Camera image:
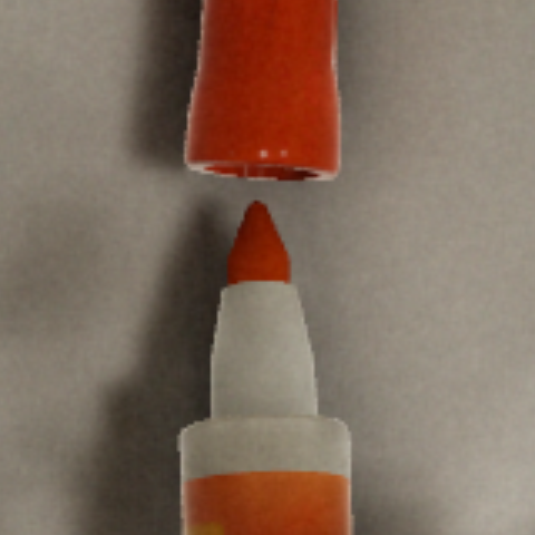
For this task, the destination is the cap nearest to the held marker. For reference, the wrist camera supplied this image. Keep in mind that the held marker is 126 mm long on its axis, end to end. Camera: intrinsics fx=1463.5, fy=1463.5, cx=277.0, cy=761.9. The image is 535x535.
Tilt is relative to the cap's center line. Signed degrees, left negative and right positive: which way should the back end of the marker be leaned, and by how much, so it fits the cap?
-5.1°

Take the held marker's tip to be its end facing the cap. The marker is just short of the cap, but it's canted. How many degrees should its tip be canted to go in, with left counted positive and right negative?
-5.1°

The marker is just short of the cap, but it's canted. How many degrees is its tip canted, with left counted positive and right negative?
+5.1°

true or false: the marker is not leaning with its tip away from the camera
false
